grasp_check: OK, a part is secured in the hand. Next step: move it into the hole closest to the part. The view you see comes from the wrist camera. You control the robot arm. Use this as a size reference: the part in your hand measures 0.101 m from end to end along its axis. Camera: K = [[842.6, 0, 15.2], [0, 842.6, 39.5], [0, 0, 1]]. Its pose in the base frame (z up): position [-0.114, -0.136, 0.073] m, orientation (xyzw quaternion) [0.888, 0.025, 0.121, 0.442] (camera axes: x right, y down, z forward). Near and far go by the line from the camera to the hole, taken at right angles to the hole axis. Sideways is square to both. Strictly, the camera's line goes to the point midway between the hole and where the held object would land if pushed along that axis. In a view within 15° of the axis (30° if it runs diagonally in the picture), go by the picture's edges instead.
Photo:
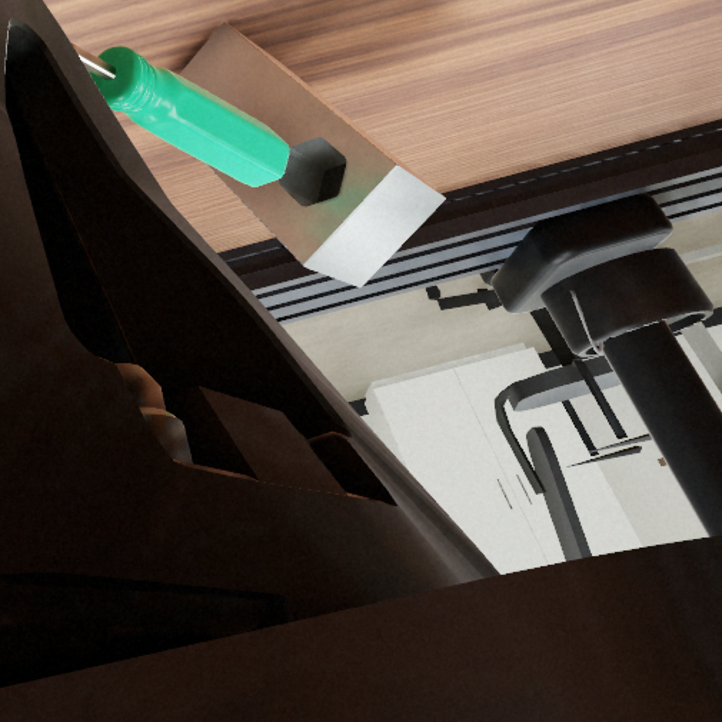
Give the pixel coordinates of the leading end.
(266, 160)
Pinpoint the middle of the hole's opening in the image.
(312, 171)
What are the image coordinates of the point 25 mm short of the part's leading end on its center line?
(200, 123)
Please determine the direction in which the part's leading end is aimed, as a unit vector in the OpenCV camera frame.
[0.65, 0.35, 0.68]
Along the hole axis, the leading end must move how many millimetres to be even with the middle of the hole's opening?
14 mm
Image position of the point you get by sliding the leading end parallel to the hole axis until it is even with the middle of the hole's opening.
(299, 177)
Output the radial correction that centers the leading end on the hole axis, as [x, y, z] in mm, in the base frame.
[1.8, 2.2, 0.0]
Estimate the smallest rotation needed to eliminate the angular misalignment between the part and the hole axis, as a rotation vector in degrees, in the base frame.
[0, 0, 0]
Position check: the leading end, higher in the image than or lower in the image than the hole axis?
Lower
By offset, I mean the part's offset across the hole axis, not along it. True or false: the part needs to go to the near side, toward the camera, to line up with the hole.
True
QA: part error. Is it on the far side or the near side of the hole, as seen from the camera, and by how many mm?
Far side, 2 mm
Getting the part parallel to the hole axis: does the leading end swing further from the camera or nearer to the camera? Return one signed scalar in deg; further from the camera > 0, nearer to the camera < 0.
0
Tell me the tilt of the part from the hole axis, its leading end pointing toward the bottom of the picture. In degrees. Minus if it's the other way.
0
